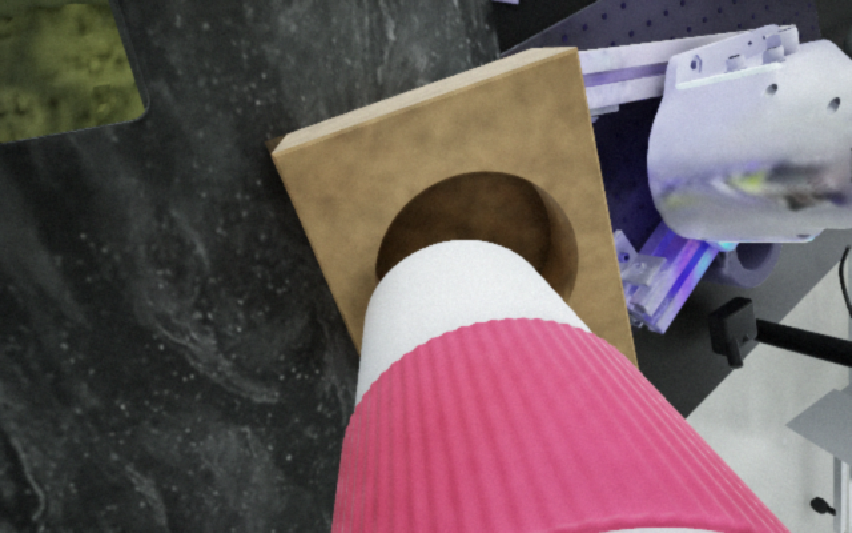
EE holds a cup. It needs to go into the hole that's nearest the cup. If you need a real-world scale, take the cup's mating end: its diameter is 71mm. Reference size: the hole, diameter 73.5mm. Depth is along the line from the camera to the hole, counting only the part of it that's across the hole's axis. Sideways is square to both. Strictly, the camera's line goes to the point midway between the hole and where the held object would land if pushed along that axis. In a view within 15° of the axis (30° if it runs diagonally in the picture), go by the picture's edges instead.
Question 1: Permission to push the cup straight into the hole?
Not yet. Swing the cup's rear end 2.1 deg right and 2.4 deg closer to the camera, pivoting on its leading end. Shift the cup 14.5 mm right and 13.3 mm closer to the camera. Then push it straight in.
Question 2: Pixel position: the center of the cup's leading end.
[458, 324]
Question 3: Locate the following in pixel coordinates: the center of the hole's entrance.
[478, 274]
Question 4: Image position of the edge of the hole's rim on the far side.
[514, 353]
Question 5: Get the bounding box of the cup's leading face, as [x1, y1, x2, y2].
[365, 238, 548, 399]
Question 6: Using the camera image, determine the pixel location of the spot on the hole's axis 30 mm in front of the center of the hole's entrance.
[500, 311]
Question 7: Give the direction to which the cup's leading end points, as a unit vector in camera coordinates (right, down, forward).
[-0.11, -0.41, 0.90]
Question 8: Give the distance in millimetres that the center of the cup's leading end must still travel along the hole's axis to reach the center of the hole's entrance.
2.8 mm
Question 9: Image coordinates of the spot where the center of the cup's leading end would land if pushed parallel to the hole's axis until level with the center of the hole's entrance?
[456, 320]
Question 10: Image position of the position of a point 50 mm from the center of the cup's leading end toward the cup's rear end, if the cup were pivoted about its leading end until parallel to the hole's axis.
[491, 408]
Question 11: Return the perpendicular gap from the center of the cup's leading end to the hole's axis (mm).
19.7 mm
